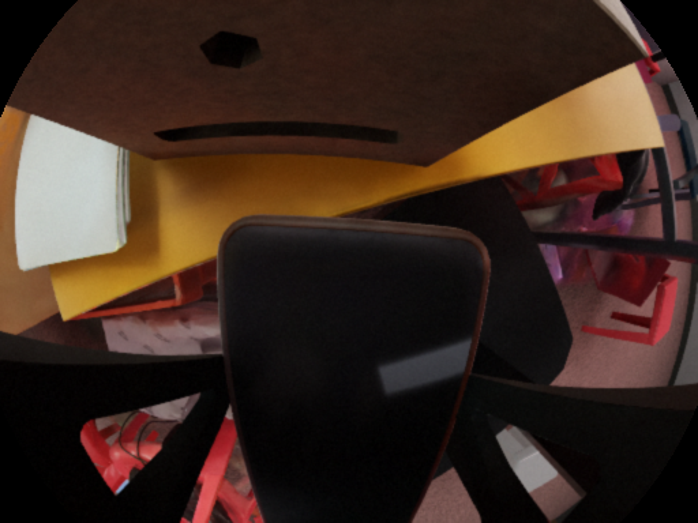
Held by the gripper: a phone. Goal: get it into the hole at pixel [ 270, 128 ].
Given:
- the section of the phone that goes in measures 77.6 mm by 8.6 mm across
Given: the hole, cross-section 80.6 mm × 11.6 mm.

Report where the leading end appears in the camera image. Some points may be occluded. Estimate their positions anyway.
[359, 218]
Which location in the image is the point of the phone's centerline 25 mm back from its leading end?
[352, 310]
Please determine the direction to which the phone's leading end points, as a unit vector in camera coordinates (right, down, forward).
[0.07, -0.99, -0.12]
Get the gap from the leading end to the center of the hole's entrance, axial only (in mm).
26.1
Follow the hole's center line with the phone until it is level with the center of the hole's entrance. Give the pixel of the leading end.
[364, 125]
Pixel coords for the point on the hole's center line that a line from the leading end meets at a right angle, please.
[262, 214]
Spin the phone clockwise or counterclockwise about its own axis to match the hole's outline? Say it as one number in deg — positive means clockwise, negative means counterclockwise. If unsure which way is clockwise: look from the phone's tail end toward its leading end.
6
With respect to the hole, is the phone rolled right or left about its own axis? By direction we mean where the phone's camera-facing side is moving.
left
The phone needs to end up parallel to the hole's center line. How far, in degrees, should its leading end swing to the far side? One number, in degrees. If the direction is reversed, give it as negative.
1
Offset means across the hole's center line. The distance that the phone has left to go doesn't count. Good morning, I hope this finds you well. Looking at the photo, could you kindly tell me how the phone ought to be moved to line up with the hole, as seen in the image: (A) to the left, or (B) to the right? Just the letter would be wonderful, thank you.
A
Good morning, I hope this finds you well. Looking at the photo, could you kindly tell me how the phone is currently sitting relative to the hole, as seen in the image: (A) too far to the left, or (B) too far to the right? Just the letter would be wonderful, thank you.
B
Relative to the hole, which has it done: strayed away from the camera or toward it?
toward
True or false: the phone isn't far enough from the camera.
True
